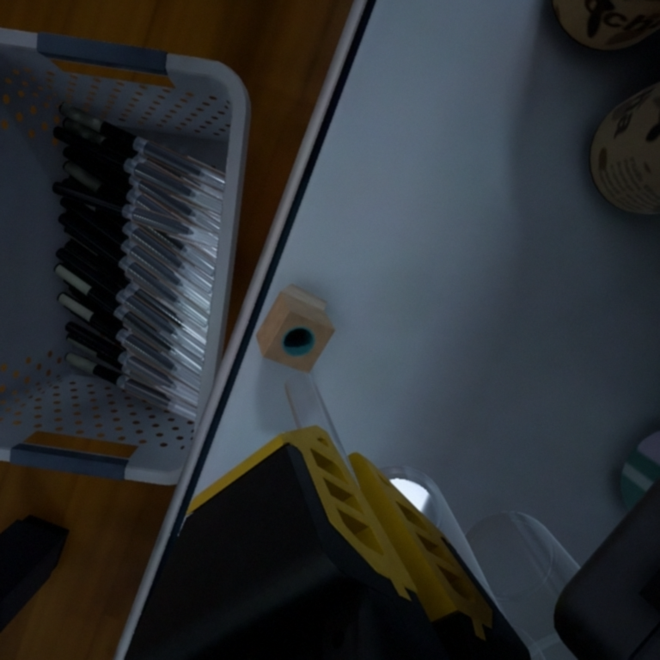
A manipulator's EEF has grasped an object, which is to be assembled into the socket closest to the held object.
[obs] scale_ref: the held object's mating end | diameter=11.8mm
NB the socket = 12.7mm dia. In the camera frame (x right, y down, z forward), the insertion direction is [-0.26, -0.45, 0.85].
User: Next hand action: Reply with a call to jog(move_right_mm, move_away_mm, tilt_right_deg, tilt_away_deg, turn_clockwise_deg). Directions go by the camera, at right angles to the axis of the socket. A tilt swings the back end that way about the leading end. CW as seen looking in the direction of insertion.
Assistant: jog(6.1, -0.7, 0, 4, 0)
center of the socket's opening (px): (298, 341)
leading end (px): (299, 382)
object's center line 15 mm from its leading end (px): (306, 403)
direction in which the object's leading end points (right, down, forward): [-0.23, -0.40, 0.89]
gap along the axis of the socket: 27 mm
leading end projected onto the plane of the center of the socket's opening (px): (285, 348)
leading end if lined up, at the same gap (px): (313, 375)
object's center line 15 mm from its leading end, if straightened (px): (307, 405)
